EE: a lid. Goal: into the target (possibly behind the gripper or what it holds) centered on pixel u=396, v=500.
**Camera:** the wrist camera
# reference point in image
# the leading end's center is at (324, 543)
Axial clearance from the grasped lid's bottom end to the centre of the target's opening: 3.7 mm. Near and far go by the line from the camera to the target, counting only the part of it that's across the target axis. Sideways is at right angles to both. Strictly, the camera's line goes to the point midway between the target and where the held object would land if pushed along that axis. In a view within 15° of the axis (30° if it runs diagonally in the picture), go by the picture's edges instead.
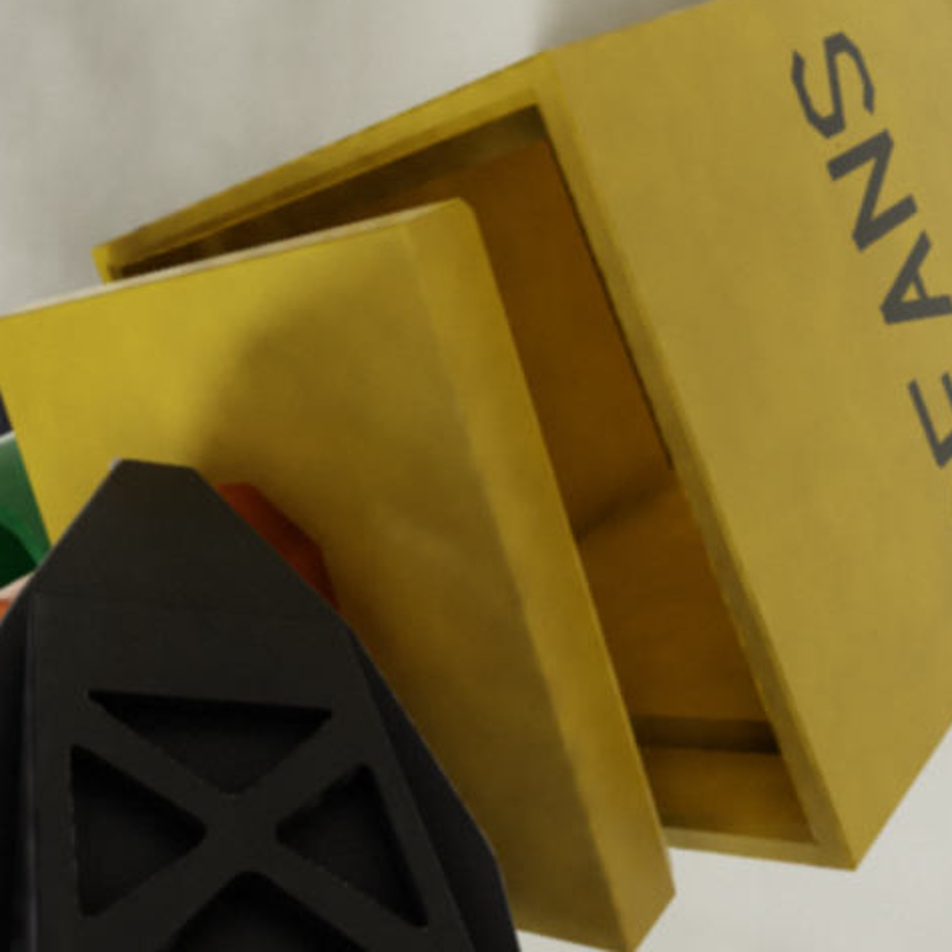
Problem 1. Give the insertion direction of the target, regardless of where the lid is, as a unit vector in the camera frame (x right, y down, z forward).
[0.69, -0.26, 0.68]
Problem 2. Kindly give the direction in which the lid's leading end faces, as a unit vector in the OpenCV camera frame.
[0.65, -0.25, 0.72]
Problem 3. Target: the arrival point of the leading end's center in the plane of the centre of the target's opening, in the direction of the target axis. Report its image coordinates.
(357, 522)
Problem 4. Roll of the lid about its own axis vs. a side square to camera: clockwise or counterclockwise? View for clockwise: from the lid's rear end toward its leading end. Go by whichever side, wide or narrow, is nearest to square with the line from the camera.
Clockwise
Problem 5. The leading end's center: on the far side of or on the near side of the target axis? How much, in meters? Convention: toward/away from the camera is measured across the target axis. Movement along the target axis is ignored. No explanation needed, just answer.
0.0052 m to the far side
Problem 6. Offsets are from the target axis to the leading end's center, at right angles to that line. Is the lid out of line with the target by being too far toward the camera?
No
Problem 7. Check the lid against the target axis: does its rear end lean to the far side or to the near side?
Near side
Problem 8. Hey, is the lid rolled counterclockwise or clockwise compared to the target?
Clockwise
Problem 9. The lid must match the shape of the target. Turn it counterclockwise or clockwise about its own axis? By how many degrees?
5° counterclockwise
